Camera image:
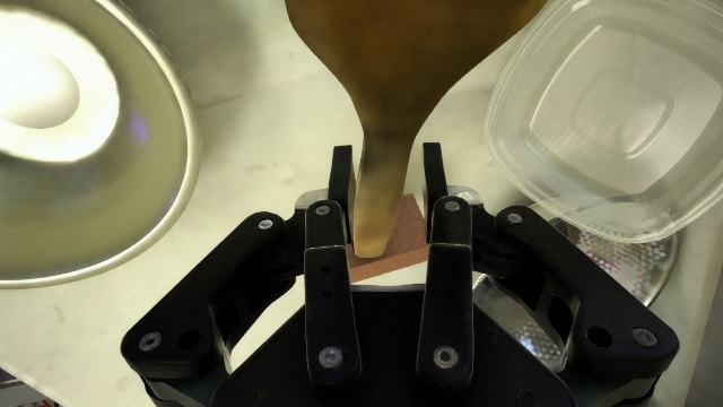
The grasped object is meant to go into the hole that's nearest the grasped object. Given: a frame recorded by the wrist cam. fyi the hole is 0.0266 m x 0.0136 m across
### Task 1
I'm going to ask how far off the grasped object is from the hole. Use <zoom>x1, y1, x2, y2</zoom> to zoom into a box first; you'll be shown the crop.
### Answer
<zoom>320, 180, 460, 320</zoom>
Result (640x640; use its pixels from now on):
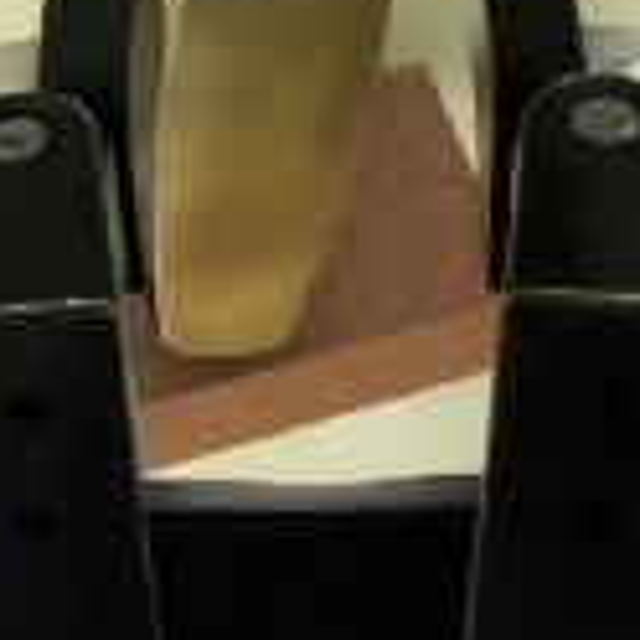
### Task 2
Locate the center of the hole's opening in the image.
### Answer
(229, 293)
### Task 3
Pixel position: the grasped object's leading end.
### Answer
(223, 328)
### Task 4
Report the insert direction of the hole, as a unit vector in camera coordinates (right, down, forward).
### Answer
[-0.04, 0.48, 0.87]
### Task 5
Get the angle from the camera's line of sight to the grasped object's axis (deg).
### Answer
14.3°
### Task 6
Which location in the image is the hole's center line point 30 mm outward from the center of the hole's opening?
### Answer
(241, 212)
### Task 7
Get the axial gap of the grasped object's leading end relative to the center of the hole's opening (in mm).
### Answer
2 mm
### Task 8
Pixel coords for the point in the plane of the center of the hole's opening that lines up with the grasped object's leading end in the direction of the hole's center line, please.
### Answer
(222, 333)
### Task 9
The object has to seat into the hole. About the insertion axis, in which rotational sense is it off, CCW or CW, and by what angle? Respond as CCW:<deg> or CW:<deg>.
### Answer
CW:14.7
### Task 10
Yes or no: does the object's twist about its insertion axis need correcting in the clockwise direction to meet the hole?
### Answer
No
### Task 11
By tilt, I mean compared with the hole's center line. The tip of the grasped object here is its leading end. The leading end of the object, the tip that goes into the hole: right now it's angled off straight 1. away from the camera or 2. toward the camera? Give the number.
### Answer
1
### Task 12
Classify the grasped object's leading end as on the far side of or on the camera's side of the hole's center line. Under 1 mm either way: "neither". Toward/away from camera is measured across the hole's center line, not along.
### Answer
camera's side
